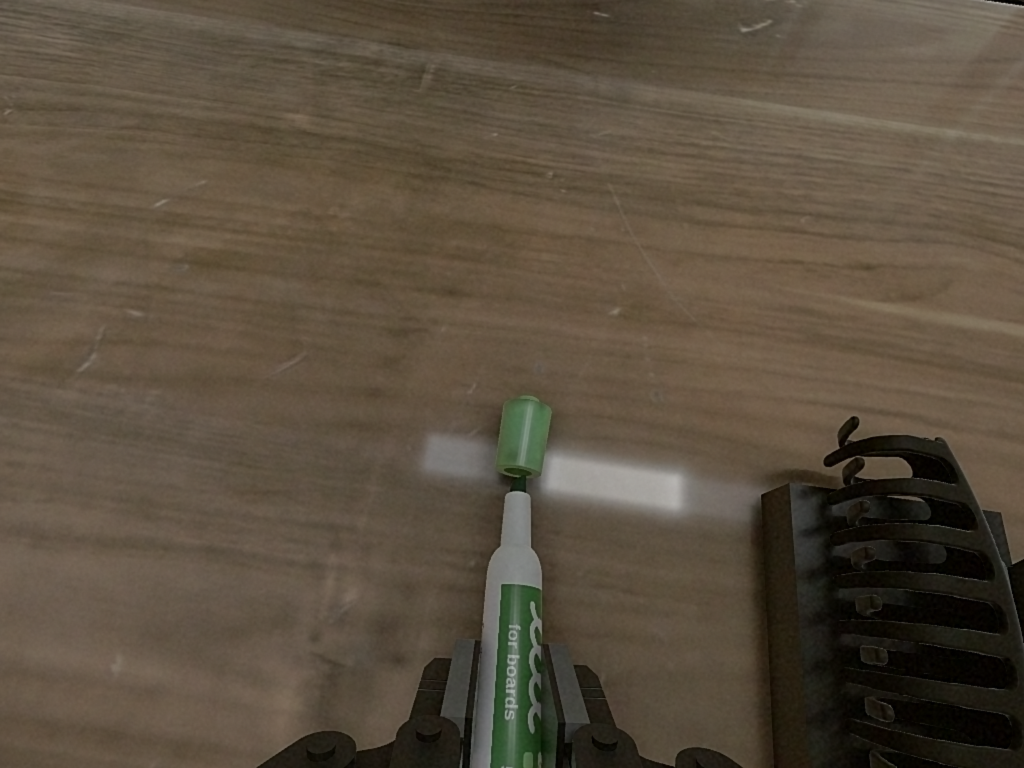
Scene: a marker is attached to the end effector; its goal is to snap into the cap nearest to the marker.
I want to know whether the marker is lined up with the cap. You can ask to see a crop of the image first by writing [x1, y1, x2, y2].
[440, 420, 590, 570]
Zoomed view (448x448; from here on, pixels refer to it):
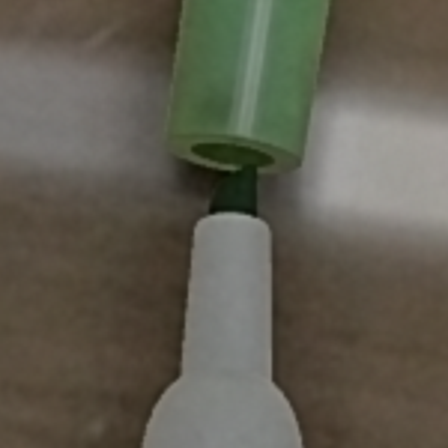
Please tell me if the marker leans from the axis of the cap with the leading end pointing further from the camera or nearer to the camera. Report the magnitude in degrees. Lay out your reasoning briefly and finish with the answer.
If it were straight, the marker would be seen about 77° from end-on
It's seen about 68° from end-on
Its tail end leans 77 - 68 = 9° nearer to the camera, so its leading end points further from the camera
Final answer: Further, 9°
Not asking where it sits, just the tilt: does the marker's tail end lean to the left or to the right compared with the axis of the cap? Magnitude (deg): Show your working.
Leading end at (243, 165)
20 mm back along its center line: (235, 351)
If it were straight, that would be at (214, 355)
The difference has a component of 19.3 px to the right
At about 9.81 px/mm, that's 19.3 / 9.81 = 2.0 mm
Its tail end leans asin(2.0 / 20) = 6° that way, so its leading end points to the left
Final answer: Right, 6°
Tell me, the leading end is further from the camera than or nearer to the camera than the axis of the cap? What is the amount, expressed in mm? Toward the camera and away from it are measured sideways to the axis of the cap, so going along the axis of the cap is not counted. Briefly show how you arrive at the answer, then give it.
Leading end at (243, 165), cap at (232, 155)
Gap along the axis ≈ 2.3 mm
Pushed straight in, it lands at (246, 145)
Its miss has a component of 11.9 px nearer to the camera
Scale that way ≈ 2.23 px/mm
Offset = 11.9 / 2.23 = 5.3 mm
Final answer: Nearer, 5.3 mm
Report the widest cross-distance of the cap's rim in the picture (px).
85 px
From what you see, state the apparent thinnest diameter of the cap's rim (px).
21 px
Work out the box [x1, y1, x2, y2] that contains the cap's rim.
[190, 142, 274, 167]
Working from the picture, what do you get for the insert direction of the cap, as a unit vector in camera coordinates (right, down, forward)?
[0.15, -0.91, 0.39]
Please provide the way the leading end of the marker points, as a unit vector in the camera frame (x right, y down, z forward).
[0.05, -0.85, 0.53]
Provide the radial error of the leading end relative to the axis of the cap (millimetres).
5.5 mm
